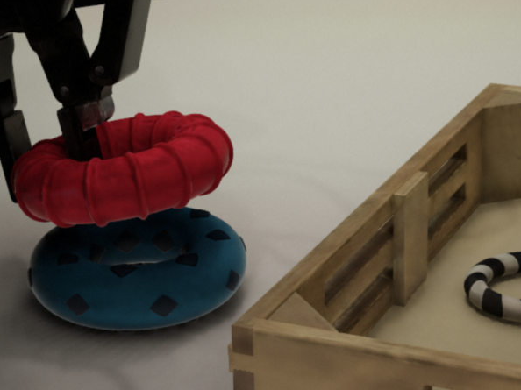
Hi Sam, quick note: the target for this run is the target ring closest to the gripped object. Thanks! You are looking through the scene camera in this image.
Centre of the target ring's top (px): (136, 233)
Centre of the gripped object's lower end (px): (128, 198)
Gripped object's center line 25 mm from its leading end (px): (117, 143)
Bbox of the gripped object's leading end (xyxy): [35, 169, 220, 230]
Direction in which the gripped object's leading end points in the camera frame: [0.17, 0.95, 0.26]
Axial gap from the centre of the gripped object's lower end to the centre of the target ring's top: 17.9 mm
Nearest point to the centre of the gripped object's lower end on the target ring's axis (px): (133, 195)
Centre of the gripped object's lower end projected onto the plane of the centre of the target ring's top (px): (130, 236)
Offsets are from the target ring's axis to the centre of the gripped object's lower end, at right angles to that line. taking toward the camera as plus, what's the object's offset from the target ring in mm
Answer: +2.6 mm
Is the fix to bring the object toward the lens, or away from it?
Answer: Away from the lens, 2.6 mm.
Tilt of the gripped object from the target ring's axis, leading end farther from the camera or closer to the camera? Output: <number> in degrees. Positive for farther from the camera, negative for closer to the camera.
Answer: -5
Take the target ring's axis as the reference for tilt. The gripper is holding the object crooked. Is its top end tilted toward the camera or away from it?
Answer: away
